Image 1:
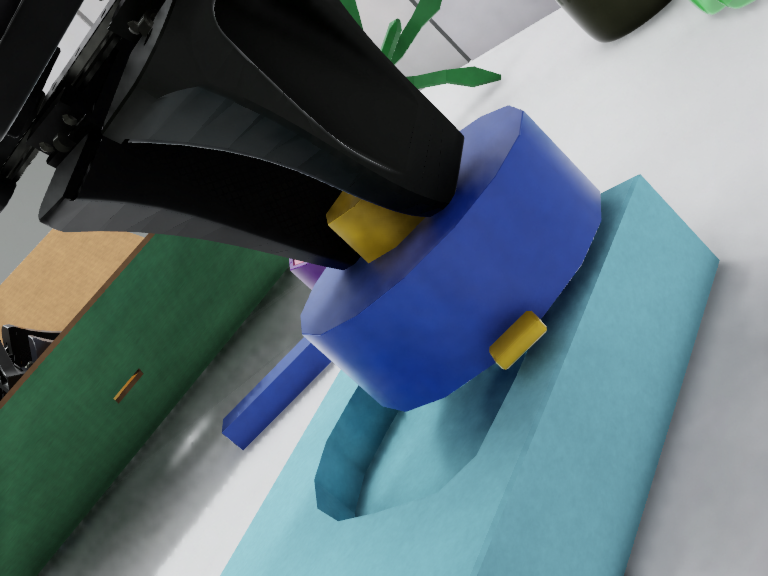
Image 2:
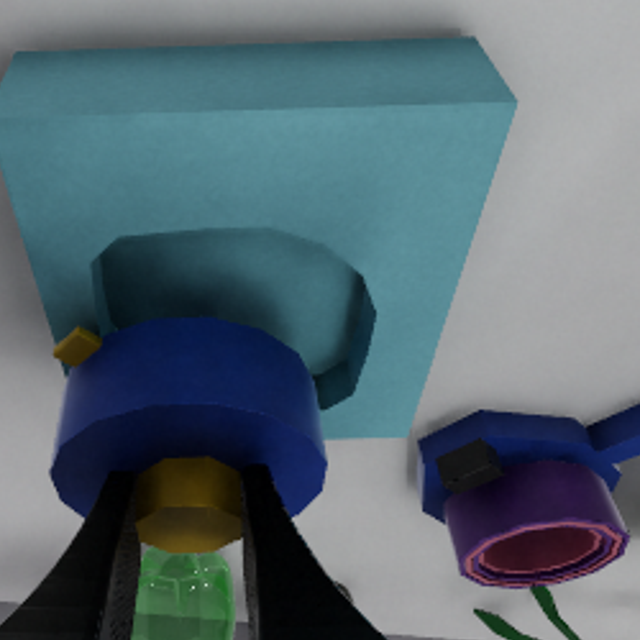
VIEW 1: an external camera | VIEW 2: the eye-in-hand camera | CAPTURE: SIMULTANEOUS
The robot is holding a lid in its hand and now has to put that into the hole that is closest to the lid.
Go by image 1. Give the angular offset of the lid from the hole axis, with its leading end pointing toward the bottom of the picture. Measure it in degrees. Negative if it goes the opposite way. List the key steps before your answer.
Leading end at [484, 293]
20 mm back along its center line: [425, 236]
If it were straight, that would be at [425, 237]
The difference has a component of 0.4 px toward the top of the picture
At about 4.32 px/mm, that's 0.4 / 4.32 = 0.1 mm
Its rear end leans asin(0.1 / 20) = 0° that way
Answer: 0
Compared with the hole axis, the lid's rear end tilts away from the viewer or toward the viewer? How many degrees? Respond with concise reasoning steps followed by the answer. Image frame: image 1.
If it were straight, the lid would be seen about 69° from end-on
It's seen about 71° from end-on
Its rear end leans 71 - 69 = 2° away from the viewer, so its leading end points toward the viewer
Answer: 2 deg away
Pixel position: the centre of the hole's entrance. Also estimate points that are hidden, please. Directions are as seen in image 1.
[421, 389]
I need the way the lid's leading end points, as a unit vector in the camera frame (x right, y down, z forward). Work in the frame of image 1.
[0.71, 0.66, 0.26]
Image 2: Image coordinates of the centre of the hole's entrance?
[236, 336]
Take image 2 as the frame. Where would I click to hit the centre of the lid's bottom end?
[190, 400]
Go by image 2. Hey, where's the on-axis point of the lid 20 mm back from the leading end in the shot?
[189, 462]
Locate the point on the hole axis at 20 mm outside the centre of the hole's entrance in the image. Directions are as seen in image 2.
[239, 396]
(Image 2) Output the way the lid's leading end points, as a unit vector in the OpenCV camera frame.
[-0.02, -0.74, 0.67]
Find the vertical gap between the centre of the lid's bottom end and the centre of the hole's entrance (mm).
3.5
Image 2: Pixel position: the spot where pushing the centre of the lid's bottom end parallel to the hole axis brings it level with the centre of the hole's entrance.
[190, 391]
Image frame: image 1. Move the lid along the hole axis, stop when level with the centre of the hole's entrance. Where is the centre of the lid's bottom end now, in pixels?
[493, 303]
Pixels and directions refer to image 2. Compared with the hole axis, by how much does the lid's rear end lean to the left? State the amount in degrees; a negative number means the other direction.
-1
